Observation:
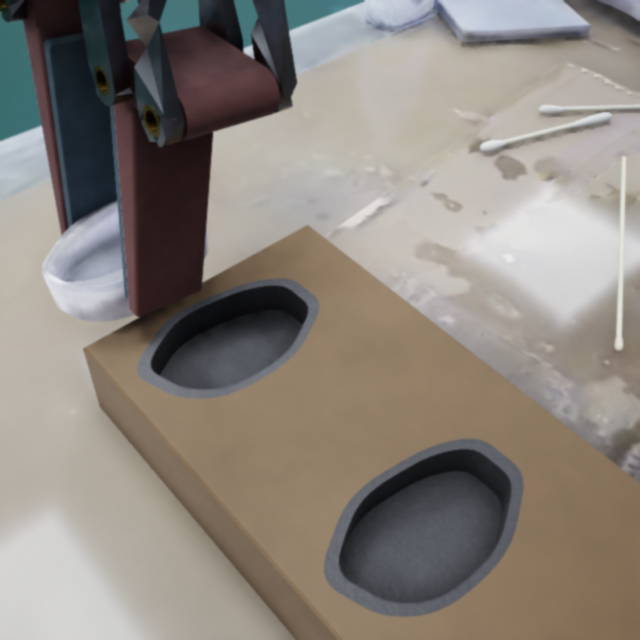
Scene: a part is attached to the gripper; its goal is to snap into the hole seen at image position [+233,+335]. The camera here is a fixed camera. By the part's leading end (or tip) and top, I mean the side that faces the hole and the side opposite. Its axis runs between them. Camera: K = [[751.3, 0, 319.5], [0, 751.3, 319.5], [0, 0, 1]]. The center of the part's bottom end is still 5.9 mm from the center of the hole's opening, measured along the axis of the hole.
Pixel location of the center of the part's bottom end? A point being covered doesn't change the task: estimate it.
(136, 274)
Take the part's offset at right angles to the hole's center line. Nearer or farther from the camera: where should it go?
nearer
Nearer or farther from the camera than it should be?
farther
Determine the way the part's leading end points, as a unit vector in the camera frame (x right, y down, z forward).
[0.00, 0.66, 0.75]
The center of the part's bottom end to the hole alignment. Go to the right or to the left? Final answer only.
Right
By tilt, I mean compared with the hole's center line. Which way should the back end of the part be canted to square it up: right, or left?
It should be canted right.
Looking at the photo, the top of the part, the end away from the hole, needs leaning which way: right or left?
right
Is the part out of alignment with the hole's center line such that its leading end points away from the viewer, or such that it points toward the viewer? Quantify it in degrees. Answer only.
0°
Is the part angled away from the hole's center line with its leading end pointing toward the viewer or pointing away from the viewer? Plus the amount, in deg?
0°
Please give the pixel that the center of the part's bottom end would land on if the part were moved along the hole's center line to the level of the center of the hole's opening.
(138, 288)
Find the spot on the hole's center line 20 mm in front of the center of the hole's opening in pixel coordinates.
(230, 286)
